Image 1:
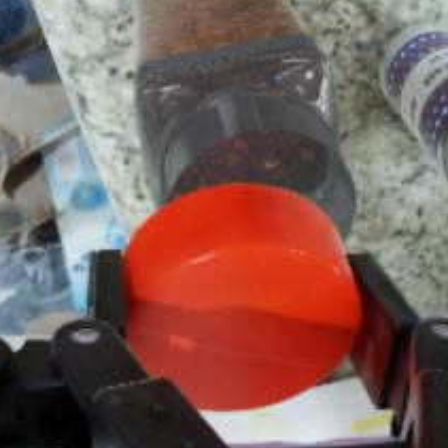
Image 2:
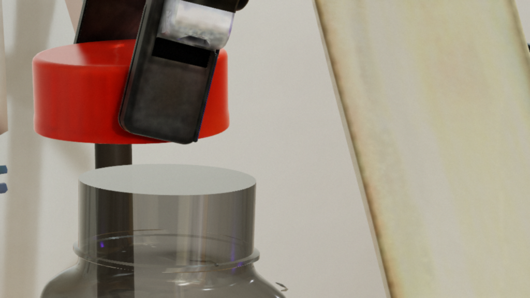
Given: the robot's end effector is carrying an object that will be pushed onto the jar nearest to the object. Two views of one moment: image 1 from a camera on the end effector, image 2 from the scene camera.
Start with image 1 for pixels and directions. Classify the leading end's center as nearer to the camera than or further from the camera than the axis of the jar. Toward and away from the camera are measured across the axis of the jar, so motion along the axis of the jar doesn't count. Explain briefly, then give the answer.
Image 1: leading end at x=231, y=275, jar at x=261, y=218
Image 2: leading end at x=132, y=128, jar at x=167, y=178
Let g be the gap along the axis, d the offset away from image 1's camera, and s the offset to the right in image 1
s ≈ -10.5 mm
In image 1 it looks 11.4 mm out along the axis: 0.59 g + 0.81 d + 0.04 s = 11.4
In image 2 it looks 13.9 mm out along the axis: 0.99 g - 0.1 d - 0.14 s = 13.9
Solving: g = 13.1 mm, d = 5.1 mm
=> Further

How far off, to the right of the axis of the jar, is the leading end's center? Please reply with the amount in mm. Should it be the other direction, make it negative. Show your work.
Leading end at x=231, y=275, jar at x=261, y=218
Gap along the axis ≈ 13.1 mm
Pushed straight on, it lands at x=225, y=242
Its miss has a component of 40.8 px to the left
Scale that way ≈ 3.89 px/mm
Offset = 40.8 / 3.89 = 10.5 mm
=> -10.5

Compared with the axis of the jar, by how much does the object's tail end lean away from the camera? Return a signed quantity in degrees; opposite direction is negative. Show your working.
If it were straight, the object would be seen about 40° from end-on
It's seen about 44° from end-on
Its tail end leans 44 - 40 = 4° further from the camera, so its leading end points nearer to the camera
=> 4

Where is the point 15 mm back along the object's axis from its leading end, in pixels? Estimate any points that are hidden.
x=239, y=319

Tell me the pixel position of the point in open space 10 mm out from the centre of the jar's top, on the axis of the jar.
x=268, y=242

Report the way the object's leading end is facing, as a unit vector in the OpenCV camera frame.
[-0.03, -0.56, 0.83]

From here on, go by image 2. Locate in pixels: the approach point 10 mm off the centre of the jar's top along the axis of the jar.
x=168, y=143

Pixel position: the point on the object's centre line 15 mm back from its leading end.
x=130, y=76

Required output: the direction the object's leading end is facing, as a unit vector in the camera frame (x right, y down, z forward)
[0.03, 0.98, 0.19]

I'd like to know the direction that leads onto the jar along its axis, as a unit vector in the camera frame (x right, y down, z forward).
[-0.02, 0.99, 0.15]

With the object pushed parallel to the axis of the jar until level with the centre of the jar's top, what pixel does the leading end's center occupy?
x=132, y=174
